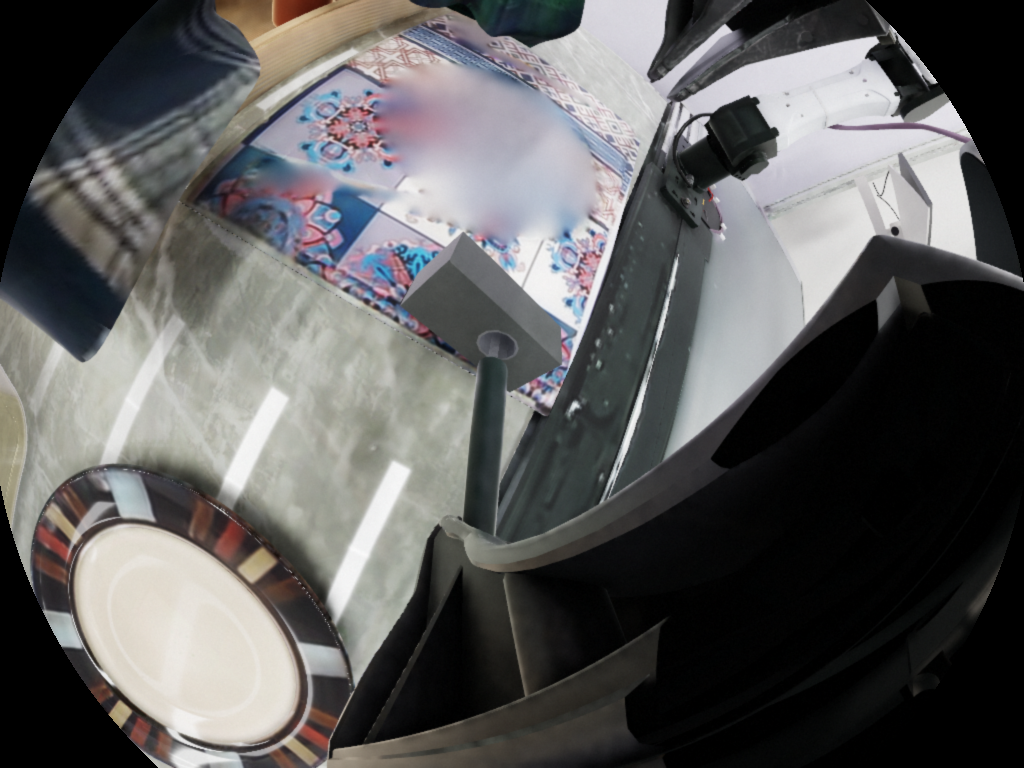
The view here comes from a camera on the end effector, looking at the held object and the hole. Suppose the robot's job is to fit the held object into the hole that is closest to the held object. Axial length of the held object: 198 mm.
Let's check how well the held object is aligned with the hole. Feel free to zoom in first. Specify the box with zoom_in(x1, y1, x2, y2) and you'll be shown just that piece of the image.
zoom_in(430, 240, 610, 420)
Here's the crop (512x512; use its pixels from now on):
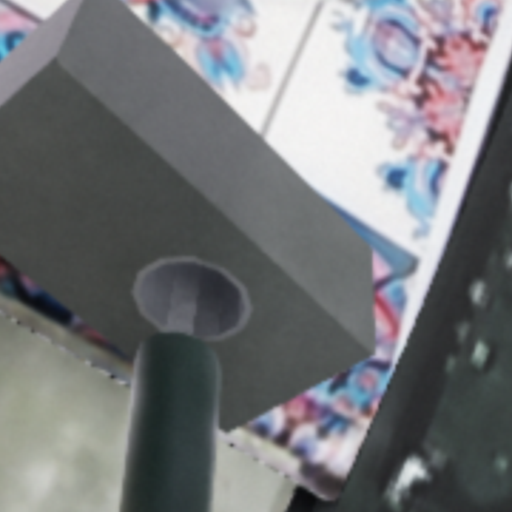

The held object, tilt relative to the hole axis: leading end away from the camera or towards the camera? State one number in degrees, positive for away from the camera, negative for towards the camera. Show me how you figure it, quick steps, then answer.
If it were straight, the held object would be seen about 45° from end-on
It's seen about 37° from end-on
Its tail end leans 45 - 37 = 8° towards the camera, so its leading end points away from the camera
Answer: 8

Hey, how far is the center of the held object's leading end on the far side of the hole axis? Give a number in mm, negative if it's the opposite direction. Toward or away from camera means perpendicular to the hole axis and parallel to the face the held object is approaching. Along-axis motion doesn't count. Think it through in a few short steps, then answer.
Leading end at [180, 350], hole at [192, 300]
Gap along the axis ≈ 12.2 mm
Pushed straight in, it lands at [188, 297]
Its miss has a component of 2.2 px towards the camera
Scale that way ≈ 4.6 px/mm
Offset = 2.2 / 4.6 = 0.5 mm
Answer: -0.5

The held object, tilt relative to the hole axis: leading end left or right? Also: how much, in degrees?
2 degrees left
